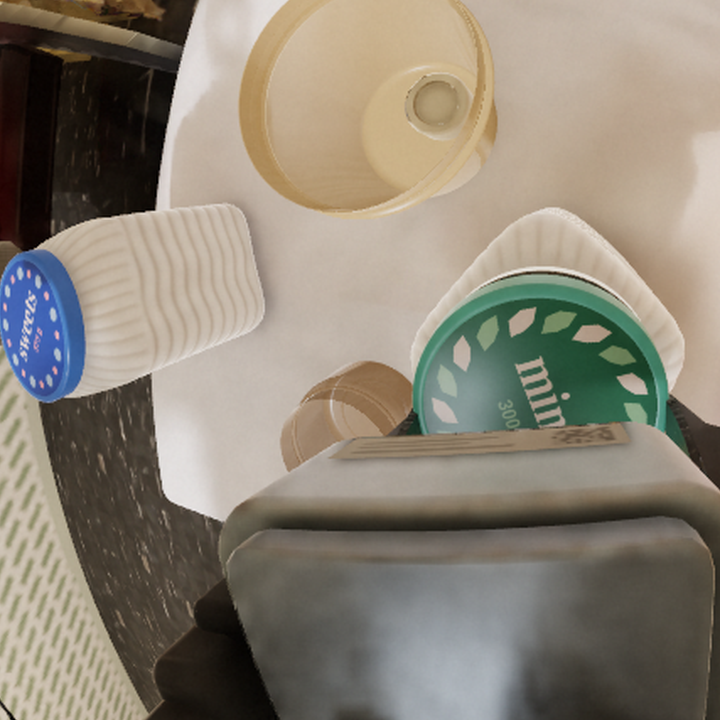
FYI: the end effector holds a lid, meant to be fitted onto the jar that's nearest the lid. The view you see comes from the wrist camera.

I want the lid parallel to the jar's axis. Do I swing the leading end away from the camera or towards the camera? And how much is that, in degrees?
away, 5°

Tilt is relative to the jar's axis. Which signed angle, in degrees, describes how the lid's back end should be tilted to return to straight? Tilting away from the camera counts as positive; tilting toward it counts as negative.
-5°

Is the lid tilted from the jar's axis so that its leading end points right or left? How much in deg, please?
left, 1°

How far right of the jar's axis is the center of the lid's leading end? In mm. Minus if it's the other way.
0
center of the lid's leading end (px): (540, 397)
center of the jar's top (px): (542, 388)
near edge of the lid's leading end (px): (556, 275)
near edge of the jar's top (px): (557, 270)
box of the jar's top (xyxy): [426, 271, 658, 490]
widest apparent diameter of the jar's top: 232 px
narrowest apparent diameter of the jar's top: 219 px
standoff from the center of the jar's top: 6 mm
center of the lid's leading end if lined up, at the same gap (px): (541, 394)
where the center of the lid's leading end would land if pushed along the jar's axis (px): (541, 391)
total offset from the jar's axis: 1 mm
